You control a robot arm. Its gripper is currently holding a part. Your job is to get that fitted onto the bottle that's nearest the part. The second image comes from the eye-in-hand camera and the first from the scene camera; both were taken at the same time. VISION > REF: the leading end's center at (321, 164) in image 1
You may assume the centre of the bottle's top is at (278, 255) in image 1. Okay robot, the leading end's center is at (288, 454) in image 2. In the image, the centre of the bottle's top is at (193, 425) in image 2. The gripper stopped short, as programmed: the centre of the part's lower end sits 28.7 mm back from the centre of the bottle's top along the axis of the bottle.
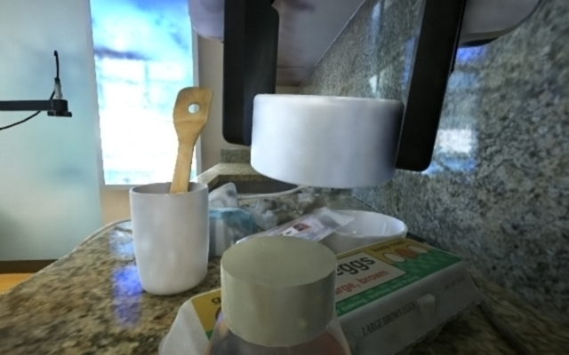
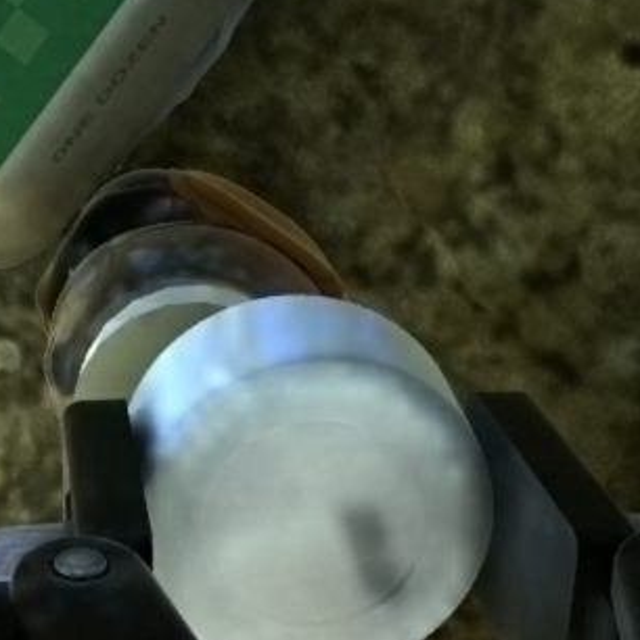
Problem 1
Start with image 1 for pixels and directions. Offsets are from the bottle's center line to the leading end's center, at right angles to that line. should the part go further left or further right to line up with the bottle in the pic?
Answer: further left

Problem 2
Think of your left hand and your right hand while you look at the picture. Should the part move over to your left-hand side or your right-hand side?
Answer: It should move over to the left-hand side.

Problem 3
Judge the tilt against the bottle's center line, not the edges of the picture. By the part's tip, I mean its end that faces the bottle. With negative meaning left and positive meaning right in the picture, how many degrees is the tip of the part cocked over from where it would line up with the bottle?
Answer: -2°

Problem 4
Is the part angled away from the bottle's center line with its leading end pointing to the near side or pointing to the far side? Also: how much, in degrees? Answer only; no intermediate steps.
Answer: 10° to the far side

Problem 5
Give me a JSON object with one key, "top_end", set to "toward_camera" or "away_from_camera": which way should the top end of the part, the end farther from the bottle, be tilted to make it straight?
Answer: {"top_end": "away_from_camera"}
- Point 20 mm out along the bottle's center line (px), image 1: (279, 192)
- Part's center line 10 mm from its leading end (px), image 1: (324, 130)
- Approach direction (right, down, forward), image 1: [-0.01, 0.99, 0.14]
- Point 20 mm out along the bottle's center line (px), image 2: (192, 462)
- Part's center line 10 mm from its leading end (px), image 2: (301, 490)
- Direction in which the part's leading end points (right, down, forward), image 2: [0.02, -0.32, 0.95]
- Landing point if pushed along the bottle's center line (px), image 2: (276, 400)
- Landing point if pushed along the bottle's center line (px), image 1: (318, 256)
